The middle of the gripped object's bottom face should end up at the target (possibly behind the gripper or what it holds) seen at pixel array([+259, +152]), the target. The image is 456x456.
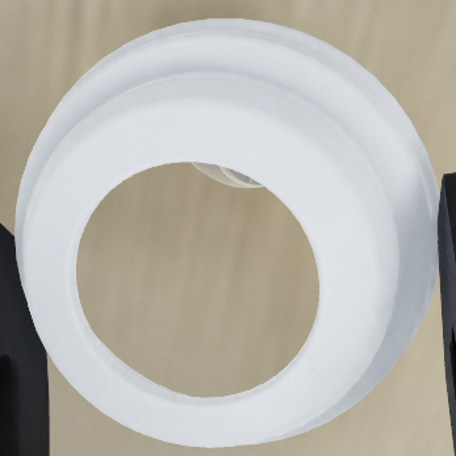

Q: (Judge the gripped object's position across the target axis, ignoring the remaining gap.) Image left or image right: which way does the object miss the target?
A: Image left
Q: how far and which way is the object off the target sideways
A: 6 mm left
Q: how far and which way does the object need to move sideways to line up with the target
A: 6 mm right
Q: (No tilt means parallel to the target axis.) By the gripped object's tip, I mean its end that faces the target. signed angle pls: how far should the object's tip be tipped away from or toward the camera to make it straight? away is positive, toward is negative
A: -10°
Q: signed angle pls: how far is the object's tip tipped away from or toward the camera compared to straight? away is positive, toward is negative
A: +10°
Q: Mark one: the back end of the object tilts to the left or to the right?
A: left
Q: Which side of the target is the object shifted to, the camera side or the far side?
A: The far side, 6 mm.
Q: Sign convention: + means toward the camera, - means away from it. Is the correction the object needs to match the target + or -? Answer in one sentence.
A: The correction is +.
